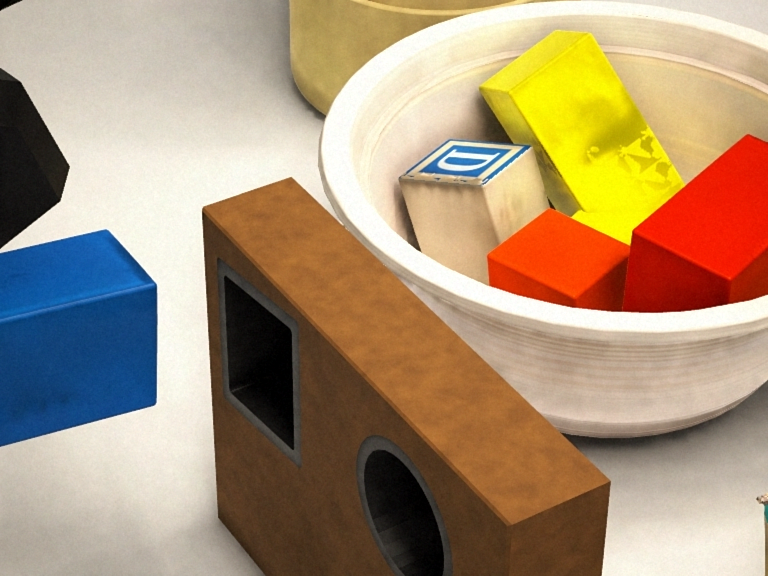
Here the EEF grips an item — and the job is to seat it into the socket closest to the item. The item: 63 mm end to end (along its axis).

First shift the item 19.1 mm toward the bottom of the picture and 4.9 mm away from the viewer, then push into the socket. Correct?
Not yet. Swing the item's tail end 6 deg toward the bottom of the picture, pivoting on its leading end. Then make that move, and slide it straight in.
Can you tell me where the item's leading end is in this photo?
(135, 315)
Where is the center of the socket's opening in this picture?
(259, 362)
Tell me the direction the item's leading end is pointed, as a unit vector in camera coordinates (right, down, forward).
[0.88, -0.22, 0.42]
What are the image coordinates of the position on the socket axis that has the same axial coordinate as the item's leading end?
(158, 400)
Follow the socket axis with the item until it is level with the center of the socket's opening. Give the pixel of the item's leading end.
(237, 279)
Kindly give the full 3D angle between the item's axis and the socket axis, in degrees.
6 deg
